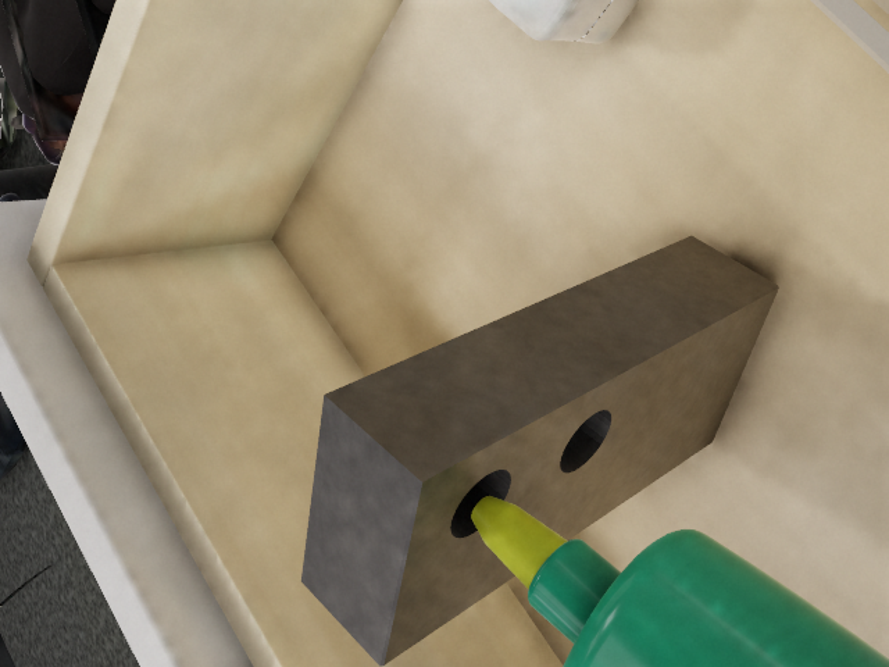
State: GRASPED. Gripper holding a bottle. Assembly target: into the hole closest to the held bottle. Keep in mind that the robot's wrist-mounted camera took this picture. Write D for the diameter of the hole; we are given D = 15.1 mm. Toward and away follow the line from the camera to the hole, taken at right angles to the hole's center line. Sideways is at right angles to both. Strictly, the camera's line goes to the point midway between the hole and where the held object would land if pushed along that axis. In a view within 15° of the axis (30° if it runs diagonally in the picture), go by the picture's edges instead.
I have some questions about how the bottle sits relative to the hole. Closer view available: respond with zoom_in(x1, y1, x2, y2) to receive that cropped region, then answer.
zoom_in(370, 337, 700, 667)
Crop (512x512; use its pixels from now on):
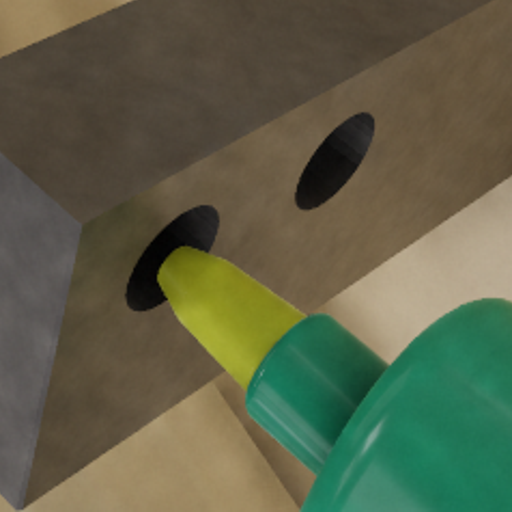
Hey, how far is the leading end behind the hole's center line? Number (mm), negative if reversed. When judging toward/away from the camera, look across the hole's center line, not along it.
-5.1
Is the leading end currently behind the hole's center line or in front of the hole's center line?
in front
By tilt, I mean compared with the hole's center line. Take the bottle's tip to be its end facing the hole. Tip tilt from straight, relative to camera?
3° toward the camera.
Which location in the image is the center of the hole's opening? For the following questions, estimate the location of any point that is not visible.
(173, 258)
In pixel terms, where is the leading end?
(171, 263)
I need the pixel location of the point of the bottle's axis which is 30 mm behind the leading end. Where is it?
(381, 444)
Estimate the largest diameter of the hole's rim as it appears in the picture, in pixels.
131 px
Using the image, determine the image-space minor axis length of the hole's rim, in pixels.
53 px
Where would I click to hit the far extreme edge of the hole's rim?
(192, 275)
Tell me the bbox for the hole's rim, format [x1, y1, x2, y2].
[125, 205, 219, 311]
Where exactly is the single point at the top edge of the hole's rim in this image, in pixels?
(215, 208)
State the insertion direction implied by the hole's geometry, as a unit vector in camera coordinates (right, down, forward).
[-0.68, -0.52, 0.52]
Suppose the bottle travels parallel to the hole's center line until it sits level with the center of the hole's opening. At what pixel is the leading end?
(156, 249)
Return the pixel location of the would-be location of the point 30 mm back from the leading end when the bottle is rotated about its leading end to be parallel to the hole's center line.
(377, 443)
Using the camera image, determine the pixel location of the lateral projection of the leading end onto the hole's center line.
(188, 271)
